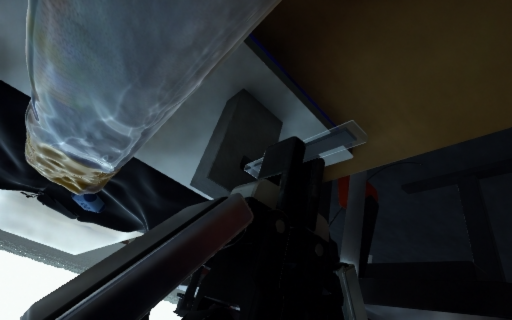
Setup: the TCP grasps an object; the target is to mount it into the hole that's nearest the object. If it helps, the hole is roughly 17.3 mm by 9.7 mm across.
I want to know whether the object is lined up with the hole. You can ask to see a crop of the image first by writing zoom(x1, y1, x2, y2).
zoom(180, 120, 280, 220)
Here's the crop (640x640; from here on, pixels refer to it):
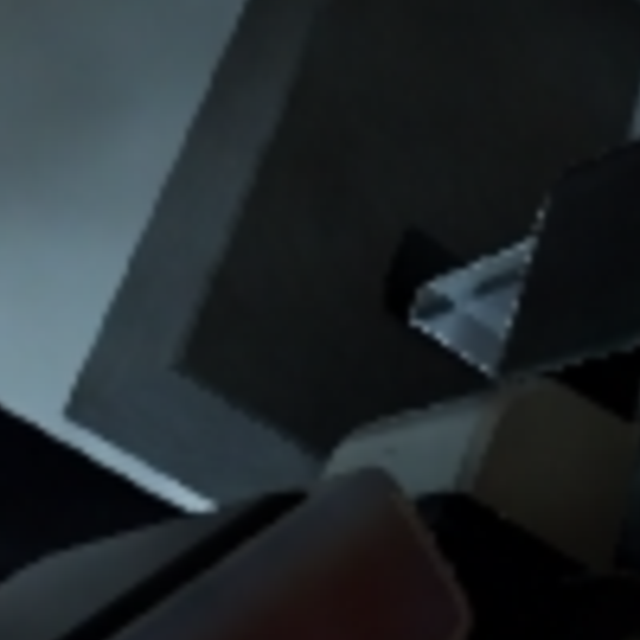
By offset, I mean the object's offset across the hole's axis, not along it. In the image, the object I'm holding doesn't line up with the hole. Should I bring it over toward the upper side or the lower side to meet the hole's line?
upper
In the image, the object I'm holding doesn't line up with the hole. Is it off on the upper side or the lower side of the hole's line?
lower
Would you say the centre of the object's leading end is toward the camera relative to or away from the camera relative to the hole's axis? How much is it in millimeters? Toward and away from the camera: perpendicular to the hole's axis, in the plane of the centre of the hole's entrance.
2.4 mm toward
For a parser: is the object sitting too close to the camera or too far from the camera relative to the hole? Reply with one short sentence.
It is too close to the camera.
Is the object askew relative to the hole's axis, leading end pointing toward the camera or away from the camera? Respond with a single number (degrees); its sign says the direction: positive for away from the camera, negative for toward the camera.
0.7
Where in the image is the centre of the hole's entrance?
[461, 310]
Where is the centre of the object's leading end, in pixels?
[457, 334]
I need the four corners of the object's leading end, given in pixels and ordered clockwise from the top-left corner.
[415, 284], [507, 347], [497, 383], [404, 321]
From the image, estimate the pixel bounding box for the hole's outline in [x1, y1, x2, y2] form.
[377, 220, 538, 400]
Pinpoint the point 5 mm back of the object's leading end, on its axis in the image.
[492, 321]
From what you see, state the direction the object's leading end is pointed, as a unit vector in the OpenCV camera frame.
[-0.65, 0.27, 0.71]
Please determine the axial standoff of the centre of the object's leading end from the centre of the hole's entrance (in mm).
0.8
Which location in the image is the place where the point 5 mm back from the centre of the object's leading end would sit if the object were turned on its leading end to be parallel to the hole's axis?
[492, 321]
